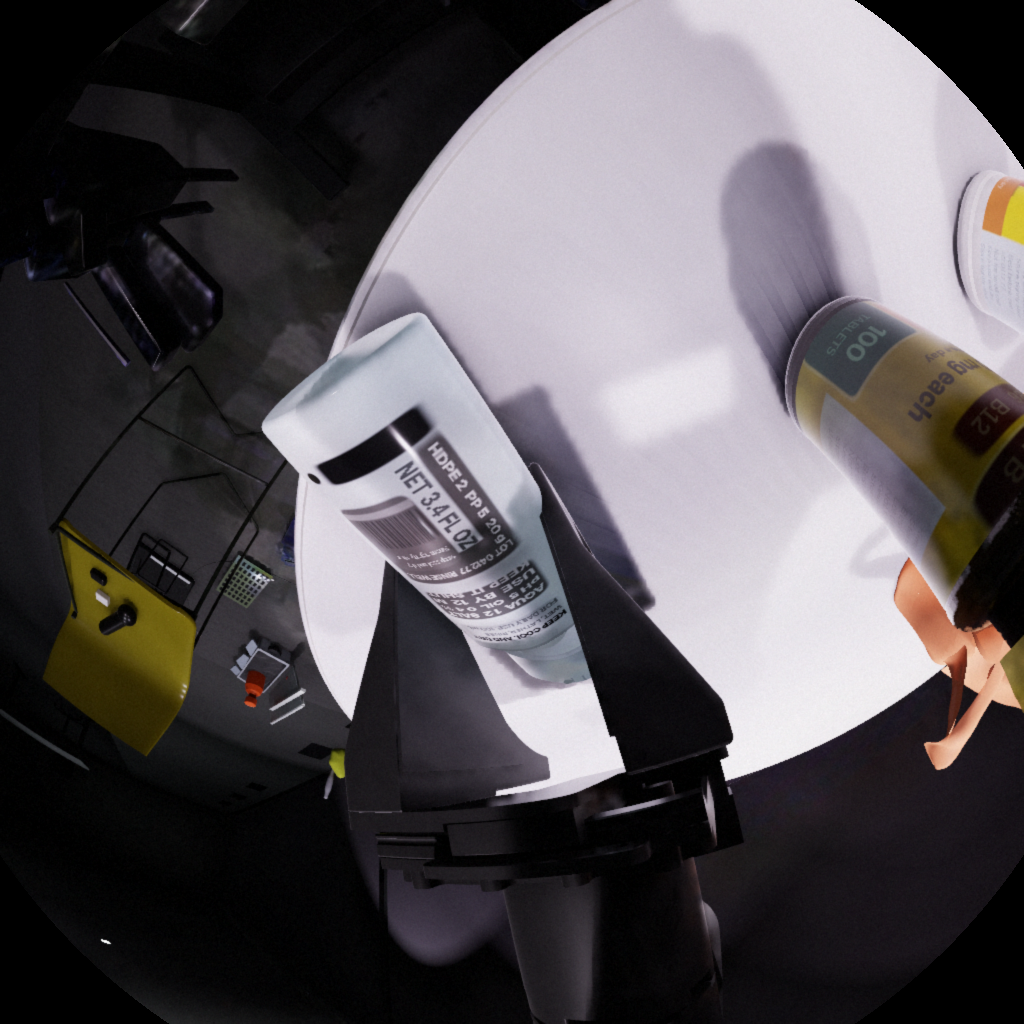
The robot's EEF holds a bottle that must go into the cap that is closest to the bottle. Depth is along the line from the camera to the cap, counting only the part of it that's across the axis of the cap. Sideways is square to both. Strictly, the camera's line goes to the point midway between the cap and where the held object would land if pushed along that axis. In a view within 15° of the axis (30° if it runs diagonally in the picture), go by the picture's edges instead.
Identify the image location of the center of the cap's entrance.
(558, 621)
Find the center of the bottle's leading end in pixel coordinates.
(545, 626)
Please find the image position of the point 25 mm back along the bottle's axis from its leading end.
(513, 589)
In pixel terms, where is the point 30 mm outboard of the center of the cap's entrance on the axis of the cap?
(523, 572)
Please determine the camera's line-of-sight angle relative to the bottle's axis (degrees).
37
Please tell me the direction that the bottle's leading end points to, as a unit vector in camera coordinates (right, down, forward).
[0.45, 0.64, 0.62]
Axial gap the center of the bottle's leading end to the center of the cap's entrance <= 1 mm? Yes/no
yes
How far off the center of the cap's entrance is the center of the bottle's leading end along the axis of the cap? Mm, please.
0 mm
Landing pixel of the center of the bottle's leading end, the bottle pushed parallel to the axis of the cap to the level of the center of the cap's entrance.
(545, 626)
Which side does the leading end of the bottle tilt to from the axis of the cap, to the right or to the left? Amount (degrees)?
2° right
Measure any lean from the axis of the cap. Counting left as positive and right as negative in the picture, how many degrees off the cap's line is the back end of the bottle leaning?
2°
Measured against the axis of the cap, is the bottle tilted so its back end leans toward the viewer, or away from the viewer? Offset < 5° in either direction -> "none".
none
